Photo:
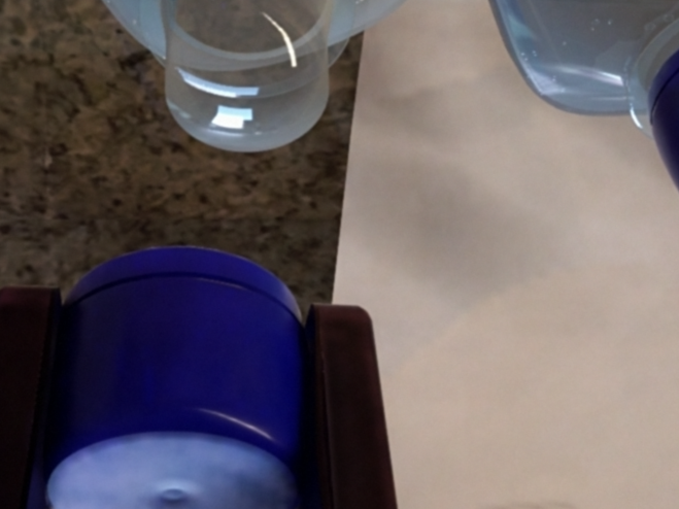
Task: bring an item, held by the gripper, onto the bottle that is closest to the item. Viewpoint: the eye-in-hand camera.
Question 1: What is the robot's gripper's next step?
Move the item 7.5 mm right and 9.7 mm to the near side. Then push it straight on.
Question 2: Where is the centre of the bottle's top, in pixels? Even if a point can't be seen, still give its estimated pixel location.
(246, 93)
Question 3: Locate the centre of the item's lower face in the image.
(182, 319)
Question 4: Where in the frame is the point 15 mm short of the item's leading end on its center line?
(176, 434)
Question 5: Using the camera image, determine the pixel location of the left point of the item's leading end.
(61, 318)
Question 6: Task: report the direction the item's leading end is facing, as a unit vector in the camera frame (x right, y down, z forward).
[-0.03, -0.68, 0.73]
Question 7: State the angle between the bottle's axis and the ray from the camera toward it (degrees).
40
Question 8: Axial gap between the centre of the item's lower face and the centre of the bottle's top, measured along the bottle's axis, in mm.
30.8 mm
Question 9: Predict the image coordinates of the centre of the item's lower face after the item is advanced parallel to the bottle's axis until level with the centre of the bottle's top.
(192, 142)
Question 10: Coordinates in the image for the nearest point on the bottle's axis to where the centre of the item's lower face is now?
(247, 269)
